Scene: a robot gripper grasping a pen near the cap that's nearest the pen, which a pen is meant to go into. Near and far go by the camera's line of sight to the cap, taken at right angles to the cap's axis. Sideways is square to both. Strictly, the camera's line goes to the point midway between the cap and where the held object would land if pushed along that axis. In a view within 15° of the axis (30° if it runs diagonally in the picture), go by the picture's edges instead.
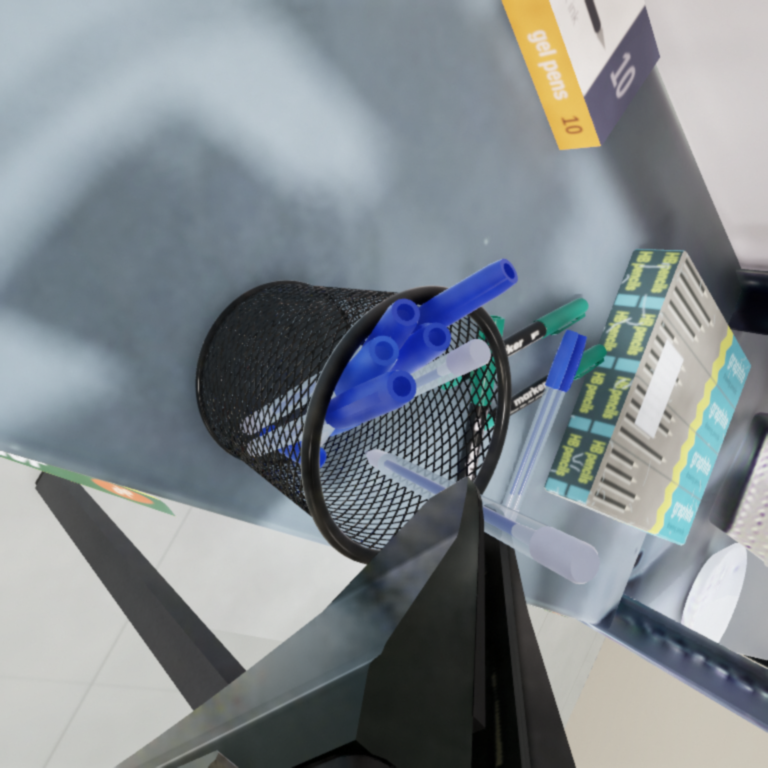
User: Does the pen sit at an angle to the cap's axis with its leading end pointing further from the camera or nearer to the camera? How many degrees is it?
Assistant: 24° further
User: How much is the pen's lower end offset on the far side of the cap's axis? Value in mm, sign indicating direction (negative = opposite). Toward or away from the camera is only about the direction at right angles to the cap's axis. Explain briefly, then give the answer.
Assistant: Leading end at [365, 452], cap at [317, 459]
Gap along the axis ≈ 16.2 mm
Pushed straight in, it lands at [339, 440]
Its miss has a component of 11.8 px further from the camera
Scale that way ≈ 1.88 px/mm
Offset = 11.8 / 1.88 = 6.3 mm
Answer: 6.3
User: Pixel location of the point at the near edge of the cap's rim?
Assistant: [310, 455]
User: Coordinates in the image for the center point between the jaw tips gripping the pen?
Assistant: [445, 520]
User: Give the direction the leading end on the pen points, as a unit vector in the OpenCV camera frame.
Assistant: [-0.34, -0.05, 0.94]
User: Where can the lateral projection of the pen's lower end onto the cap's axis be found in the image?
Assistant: [342, 472]
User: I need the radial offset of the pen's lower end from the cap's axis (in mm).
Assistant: 12.1
